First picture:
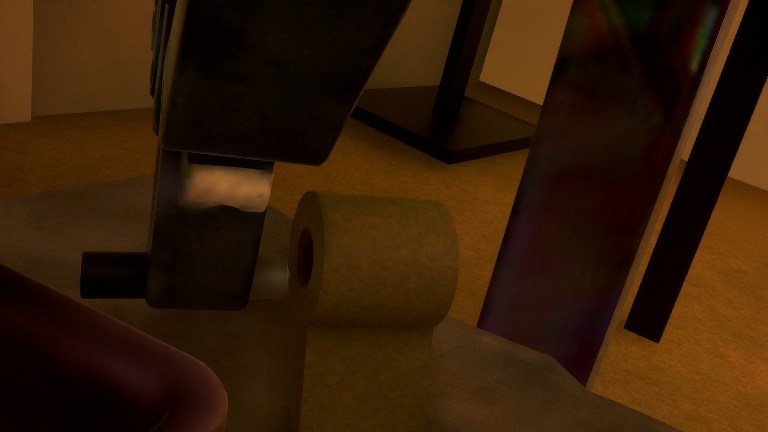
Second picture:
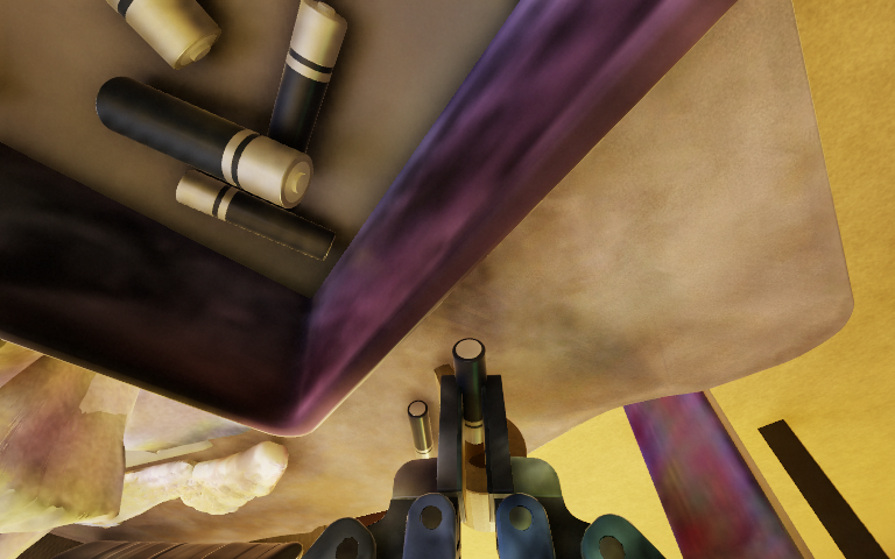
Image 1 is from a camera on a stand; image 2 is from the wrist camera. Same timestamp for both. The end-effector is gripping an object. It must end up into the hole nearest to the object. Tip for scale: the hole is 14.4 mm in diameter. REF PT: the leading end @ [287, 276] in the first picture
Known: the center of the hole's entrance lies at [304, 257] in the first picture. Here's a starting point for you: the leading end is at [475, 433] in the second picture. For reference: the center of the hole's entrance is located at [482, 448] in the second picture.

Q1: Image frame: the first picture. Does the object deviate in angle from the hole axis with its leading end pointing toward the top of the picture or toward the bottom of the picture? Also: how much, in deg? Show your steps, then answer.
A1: Leading end at [287, 276]
30 mm back along its center line: [152, 275]
If it were straight, that would be at [152, 271]
The difference has a component of 3.4 px toward the bottom of the picture
At about 4.63 px/mm, that's 3.4 / 4.63 = 0.7 mm
Its rear end leans asin(0.7 / 30) = 1° that way, so its leading end points toward the top of the picture
So: 1° up
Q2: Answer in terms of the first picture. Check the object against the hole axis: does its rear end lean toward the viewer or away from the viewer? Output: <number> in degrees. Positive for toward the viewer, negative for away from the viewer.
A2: -1
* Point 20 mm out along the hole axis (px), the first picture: [218, 254]
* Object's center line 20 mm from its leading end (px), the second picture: [472, 399]
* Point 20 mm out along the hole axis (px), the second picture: [480, 417]
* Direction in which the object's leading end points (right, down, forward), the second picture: [0.09, 0.81, 0.59]
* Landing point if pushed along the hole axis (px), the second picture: [476, 438]
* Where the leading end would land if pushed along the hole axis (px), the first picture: [303, 276]
